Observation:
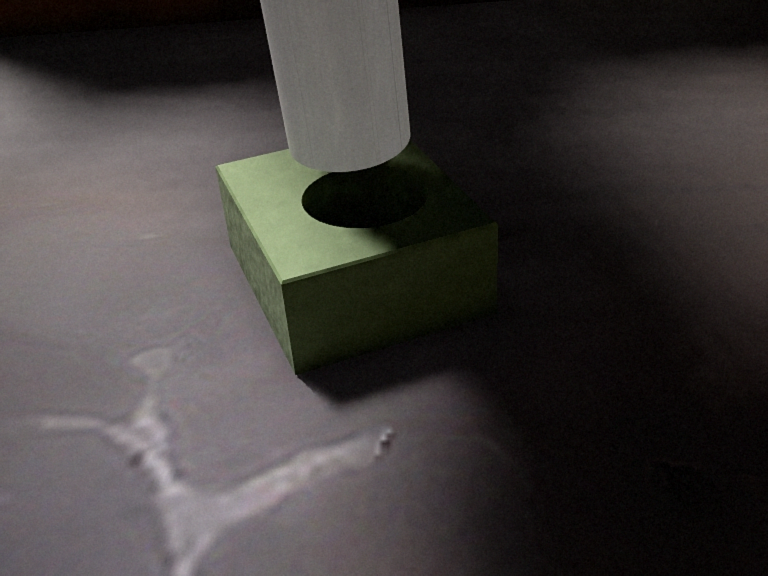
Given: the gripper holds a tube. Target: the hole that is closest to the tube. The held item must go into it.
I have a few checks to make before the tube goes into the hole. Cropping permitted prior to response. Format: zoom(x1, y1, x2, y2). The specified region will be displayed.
zoom(180, 0, 550, 370)
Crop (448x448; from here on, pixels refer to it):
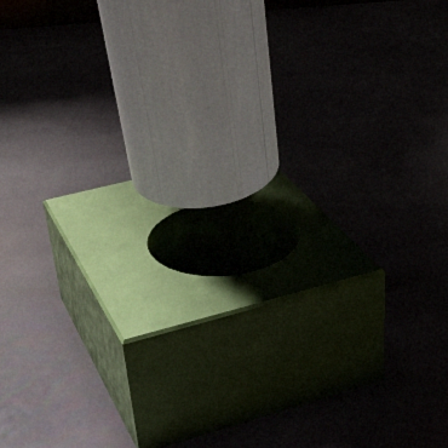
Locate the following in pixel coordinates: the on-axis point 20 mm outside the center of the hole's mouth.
(215, 141)
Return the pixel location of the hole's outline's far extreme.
(220, 200)
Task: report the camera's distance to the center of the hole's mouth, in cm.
21.1 cm
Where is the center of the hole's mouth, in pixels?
(223, 236)
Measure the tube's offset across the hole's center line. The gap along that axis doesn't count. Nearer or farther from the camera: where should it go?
nearer
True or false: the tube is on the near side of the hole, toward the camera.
False
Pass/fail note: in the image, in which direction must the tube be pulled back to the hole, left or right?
Right
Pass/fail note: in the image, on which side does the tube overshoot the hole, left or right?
Left
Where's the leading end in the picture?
(205, 168)
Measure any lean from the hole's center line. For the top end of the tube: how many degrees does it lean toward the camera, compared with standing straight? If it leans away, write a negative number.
+4°
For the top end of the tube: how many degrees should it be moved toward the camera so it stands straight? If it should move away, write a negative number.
-4°
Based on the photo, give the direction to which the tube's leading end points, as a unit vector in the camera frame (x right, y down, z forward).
[0.10, 0.77, 0.63]
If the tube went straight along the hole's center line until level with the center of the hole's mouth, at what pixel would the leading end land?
(209, 216)
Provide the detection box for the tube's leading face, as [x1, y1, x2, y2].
[132, 132, 278, 208]
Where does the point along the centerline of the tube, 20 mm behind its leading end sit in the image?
(191, 73)
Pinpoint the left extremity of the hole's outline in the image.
(146, 242)
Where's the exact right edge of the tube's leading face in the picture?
(278, 159)
